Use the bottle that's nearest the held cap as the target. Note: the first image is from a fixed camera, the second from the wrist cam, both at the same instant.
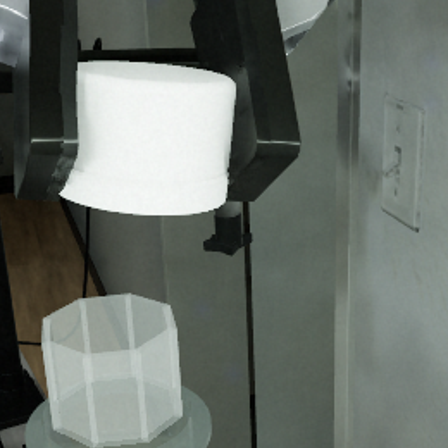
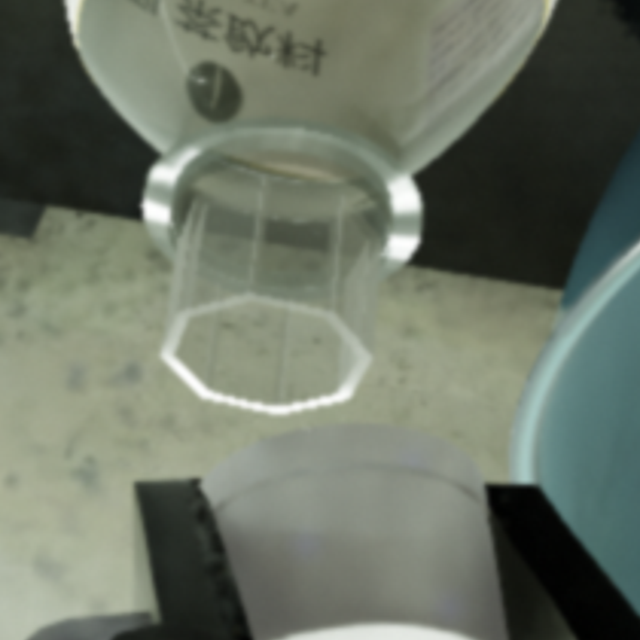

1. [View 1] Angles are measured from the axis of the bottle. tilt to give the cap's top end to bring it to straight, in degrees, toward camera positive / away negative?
+4°
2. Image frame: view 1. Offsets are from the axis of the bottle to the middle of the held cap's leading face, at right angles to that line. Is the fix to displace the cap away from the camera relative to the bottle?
No
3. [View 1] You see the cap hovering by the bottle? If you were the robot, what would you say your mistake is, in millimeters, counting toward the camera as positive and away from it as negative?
-8 mm
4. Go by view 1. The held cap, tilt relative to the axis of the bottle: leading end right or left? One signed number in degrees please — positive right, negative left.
-9
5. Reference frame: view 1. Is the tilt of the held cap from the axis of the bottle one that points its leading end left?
yes
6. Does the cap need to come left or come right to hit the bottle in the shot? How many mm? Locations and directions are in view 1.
Left, 7 mm
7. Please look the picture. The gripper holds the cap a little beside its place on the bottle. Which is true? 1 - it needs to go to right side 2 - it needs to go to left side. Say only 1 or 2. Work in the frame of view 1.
2
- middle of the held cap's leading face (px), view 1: (138, 191)
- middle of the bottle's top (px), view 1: (107, 323)
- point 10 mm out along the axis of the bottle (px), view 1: (102, 268)
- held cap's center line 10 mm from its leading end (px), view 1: (143, 132)
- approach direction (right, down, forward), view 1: [0.08, 0.92, 0.38]
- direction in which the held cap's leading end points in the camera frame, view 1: [-0.07, 0.95, 0.31]
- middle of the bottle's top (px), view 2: (264, 356)
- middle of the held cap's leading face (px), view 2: (336, 498)
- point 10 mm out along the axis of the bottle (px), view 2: (255, 432)
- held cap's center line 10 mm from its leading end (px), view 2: (347, 587)
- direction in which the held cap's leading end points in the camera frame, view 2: [0.01, -0.80, 0.60]
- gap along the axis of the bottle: 20 mm
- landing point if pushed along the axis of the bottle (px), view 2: (349, 335)
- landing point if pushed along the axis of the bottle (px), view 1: (146, 298)
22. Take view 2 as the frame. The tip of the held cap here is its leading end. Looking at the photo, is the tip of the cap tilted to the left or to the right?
To the left.
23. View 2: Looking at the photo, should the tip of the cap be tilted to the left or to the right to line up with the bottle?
To the right.
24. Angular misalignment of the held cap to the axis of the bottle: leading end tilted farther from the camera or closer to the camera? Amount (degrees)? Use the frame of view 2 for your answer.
1 degree farther
